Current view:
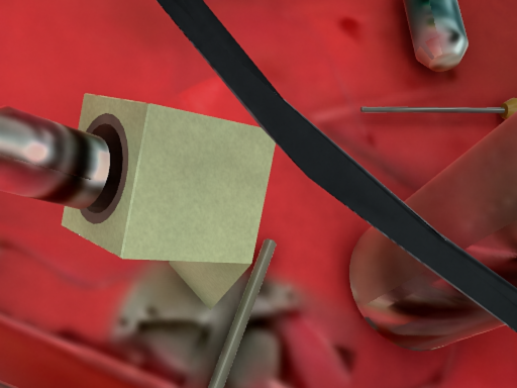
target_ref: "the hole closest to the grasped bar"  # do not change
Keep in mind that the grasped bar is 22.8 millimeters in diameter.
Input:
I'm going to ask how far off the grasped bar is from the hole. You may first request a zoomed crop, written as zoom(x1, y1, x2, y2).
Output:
zoom(0, 70, 190, 260)
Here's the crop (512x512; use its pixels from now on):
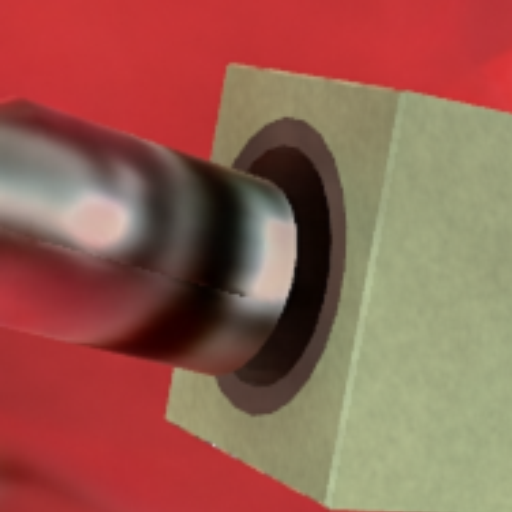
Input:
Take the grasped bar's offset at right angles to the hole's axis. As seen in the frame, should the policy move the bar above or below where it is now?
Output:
Above
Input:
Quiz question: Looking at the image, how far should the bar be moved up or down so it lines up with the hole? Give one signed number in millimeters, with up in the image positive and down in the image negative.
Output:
+2 mm
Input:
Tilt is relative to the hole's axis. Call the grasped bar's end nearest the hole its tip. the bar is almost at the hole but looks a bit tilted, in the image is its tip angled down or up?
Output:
its tip is angled down.
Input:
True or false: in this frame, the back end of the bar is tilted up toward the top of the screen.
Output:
True
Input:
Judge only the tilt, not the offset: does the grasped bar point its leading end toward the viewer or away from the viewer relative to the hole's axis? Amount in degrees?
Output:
away, 5 degrees
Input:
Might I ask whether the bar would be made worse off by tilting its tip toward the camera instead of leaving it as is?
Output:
No
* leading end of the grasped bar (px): x=234, y=276
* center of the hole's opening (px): x=269, y=266
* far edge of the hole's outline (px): x=214, y=259
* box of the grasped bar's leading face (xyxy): [176, 177, 296, 375]
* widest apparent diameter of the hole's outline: 245 px
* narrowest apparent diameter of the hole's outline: 115 px
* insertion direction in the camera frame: [0.75, 0.10, 0.65]
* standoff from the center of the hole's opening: 4 mm
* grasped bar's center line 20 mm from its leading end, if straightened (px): x=60, y=253
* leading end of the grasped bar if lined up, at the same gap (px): x=235, y=261
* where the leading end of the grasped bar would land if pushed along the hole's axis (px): x=268, y=280
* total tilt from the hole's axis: 9 degrees
